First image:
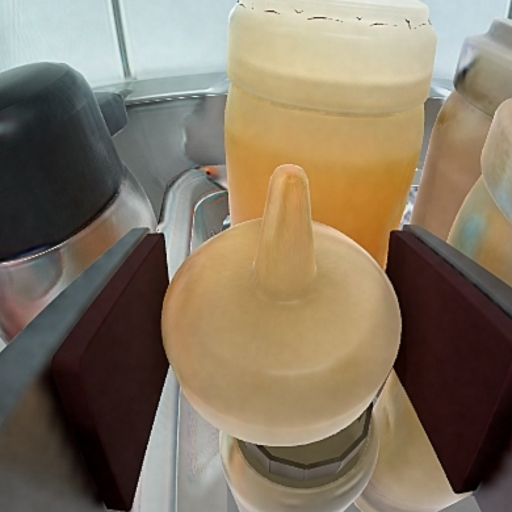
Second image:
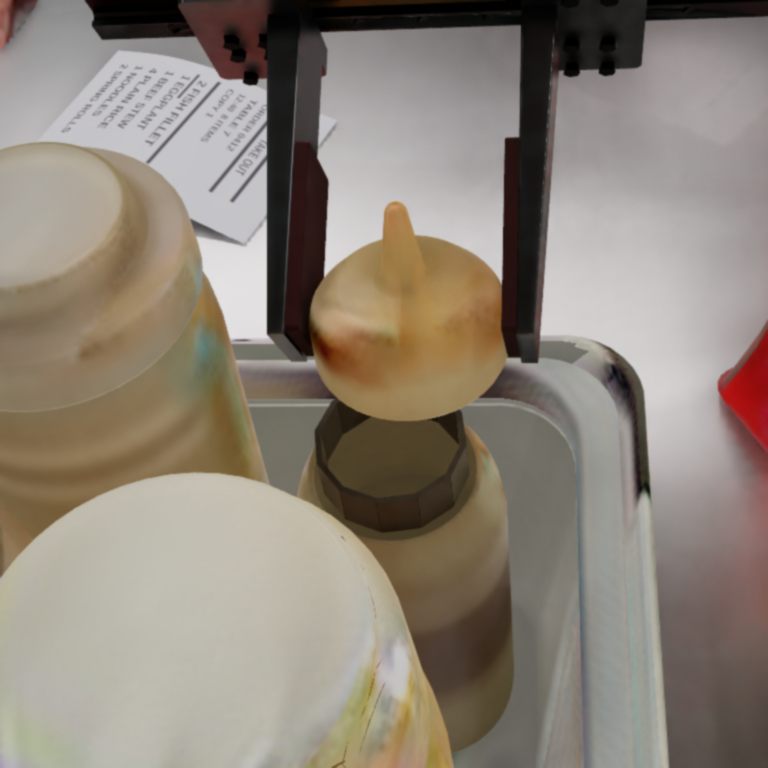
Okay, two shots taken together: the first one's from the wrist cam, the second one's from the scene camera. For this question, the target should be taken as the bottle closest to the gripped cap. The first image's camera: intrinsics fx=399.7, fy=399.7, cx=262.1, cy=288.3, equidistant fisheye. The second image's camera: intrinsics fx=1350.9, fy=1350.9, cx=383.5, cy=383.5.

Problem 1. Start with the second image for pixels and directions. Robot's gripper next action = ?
Swing the gripped cap's top 5° closer to the camera, pivoting on its leading end. Shift the gripped cap 8 mm left. Then slide it straight on.
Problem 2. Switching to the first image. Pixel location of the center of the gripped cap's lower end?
[279, 343]
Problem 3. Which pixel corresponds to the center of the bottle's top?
[306, 404]
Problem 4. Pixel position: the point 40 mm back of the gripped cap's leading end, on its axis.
[289, 178]
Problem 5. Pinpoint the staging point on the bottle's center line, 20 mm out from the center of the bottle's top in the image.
[312, 366]
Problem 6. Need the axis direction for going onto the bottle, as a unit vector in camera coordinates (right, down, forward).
[0.02, 0.66, 0.75]
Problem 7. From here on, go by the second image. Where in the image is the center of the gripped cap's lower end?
[412, 349]
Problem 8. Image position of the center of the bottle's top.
[389, 437]
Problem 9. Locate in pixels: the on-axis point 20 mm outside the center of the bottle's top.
[382, 387]
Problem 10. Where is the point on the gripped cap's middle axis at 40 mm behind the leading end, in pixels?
[395, 210]
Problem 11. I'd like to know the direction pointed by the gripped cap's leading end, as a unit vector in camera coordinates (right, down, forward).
[0.10, 0.66, 0.74]
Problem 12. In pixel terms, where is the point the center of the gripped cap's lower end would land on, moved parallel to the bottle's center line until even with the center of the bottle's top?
[422, 433]
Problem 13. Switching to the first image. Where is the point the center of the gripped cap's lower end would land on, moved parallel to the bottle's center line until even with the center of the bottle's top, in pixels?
[278, 410]
